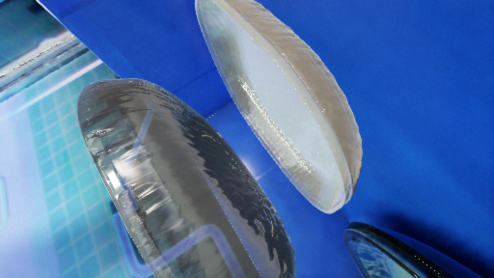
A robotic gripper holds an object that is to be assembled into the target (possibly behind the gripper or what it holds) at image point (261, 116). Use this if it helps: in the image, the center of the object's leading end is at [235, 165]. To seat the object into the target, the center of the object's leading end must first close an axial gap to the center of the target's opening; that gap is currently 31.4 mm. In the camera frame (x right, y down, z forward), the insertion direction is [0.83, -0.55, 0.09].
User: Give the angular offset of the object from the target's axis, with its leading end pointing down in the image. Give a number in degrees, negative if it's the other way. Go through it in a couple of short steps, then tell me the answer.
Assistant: Leading end at [235, 165]
20 mm back along its center line: [208, 187]
If it were straight, that would be at [206, 185]
The difference has a component of 3.0 px down in the image
At about 1.73 px/mm, that's 3.0 / 1.73 = 1.7 mm
Its back end leans asin(1.7 / 20) = 5° that way, so its leading end points up in the image
Final answer: -5
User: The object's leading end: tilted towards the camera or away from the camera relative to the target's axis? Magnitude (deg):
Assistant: towards, 8°
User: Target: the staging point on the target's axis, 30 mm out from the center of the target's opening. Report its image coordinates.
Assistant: [222, 142]
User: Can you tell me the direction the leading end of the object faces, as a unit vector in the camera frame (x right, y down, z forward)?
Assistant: [0.78, -0.62, -0.05]
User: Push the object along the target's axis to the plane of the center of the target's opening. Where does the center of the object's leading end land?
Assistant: [279, 136]
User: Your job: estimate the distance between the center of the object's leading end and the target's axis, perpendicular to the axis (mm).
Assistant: 22.2 mm
